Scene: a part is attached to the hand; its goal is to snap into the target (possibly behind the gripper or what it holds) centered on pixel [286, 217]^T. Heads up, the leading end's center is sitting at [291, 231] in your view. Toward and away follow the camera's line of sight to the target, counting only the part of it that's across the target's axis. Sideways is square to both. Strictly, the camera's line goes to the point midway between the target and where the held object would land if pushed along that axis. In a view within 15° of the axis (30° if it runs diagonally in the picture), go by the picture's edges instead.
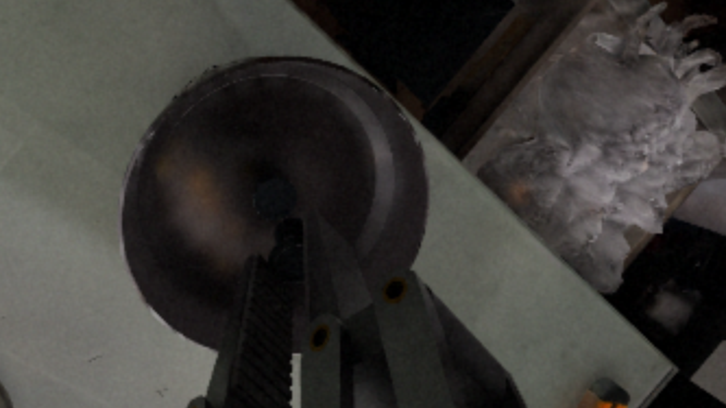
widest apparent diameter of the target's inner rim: 311 px
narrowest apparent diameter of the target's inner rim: 283 px
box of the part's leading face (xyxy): [273, 217, 309, 244]
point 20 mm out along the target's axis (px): [297, 239]
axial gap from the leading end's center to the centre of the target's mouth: 13 mm
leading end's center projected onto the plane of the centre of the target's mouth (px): [284, 217]

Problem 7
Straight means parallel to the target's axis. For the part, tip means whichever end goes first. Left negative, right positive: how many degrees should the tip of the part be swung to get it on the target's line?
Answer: -10°
